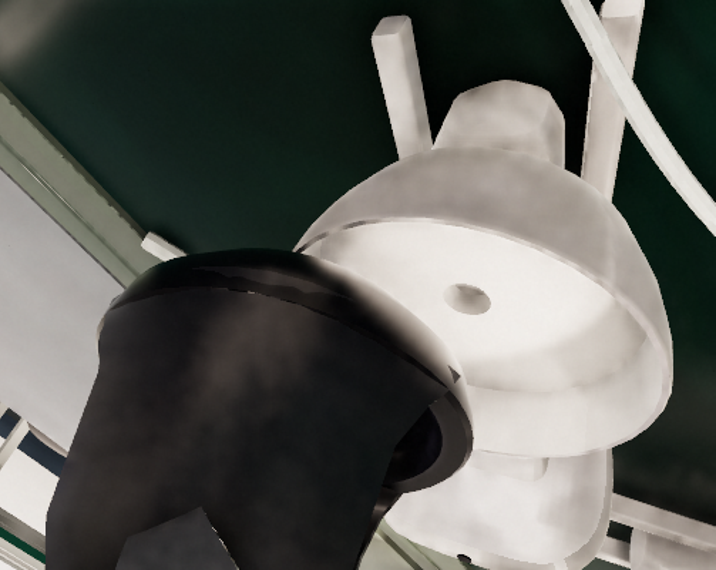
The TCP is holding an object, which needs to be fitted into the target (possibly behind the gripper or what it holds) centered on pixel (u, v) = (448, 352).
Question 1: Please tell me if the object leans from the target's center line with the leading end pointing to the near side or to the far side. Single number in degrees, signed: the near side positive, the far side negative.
-1
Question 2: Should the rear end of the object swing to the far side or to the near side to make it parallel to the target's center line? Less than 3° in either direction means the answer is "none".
none
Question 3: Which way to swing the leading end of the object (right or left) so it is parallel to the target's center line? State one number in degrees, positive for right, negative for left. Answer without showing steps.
7
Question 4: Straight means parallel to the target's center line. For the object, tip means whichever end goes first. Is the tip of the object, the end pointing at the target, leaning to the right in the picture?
No
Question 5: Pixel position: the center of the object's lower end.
[295, 338]
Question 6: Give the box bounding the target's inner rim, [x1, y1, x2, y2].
[284, 221, 661, 449]
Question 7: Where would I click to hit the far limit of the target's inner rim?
[405, 424]
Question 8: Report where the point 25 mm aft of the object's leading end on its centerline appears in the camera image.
[266, 430]
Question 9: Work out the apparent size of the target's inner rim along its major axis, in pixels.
388
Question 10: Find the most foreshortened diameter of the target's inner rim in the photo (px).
211
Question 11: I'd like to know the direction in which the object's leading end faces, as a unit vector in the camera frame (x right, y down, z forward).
[0.29, -0.76, 0.58]
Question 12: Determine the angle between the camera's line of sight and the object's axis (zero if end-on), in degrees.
58
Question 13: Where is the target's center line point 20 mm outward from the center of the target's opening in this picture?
[427, 423]
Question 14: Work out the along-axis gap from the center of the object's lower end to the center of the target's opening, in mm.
11
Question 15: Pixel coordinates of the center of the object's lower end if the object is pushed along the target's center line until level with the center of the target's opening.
[312, 302]
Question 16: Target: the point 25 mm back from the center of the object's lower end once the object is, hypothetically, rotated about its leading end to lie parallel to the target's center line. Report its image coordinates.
[253, 426]
